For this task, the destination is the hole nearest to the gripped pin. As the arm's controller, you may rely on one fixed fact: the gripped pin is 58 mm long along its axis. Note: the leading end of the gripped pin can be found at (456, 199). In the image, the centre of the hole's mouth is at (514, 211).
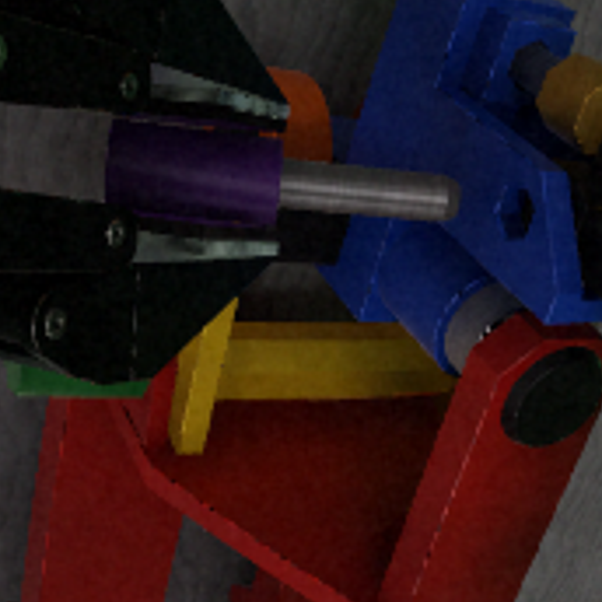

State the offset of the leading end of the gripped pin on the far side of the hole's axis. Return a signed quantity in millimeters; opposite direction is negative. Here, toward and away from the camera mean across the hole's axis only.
10.3

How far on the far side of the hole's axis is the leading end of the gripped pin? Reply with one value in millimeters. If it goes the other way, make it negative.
10.3
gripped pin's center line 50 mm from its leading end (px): (158, 168)
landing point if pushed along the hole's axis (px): (477, 201)
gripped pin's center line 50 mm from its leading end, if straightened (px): (178, 172)
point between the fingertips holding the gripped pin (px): (194, 172)

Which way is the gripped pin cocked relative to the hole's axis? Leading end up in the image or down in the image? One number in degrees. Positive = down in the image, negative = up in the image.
0

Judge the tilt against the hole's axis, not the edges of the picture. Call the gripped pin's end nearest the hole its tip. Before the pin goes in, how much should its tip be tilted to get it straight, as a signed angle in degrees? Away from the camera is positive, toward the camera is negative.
+22°

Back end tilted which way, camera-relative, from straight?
Away from the camera.
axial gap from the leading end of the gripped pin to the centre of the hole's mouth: 4.5 mm

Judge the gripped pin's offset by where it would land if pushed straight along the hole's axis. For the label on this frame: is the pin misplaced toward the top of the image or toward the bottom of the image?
Top

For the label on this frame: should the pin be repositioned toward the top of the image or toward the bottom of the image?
Bottom
